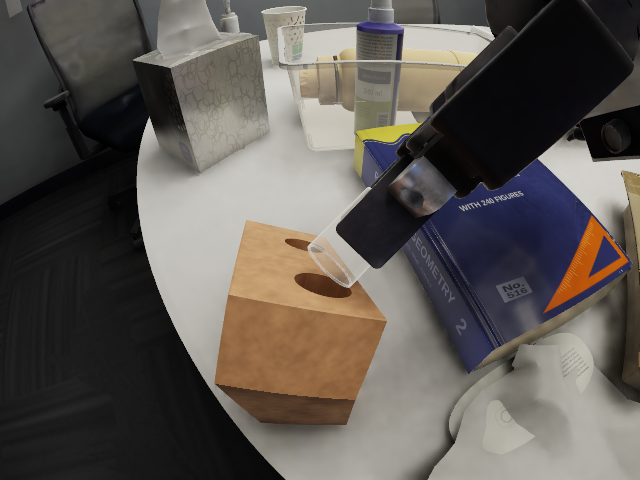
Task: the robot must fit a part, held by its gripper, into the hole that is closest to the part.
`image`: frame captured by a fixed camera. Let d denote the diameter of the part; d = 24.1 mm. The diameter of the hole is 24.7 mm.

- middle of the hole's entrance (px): (323, 284)
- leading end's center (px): (329, 266)
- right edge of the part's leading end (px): (350, 285)
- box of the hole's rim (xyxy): [294, 272, 351, 298]
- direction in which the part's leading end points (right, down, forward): [-0.67, 0.71, 0.21]
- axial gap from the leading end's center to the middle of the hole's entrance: 8.4 mm
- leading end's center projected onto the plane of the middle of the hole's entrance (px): (324, 284)
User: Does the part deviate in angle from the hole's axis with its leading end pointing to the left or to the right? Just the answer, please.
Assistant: left
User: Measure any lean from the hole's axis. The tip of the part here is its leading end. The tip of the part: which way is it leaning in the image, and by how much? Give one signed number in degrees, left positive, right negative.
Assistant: 28°
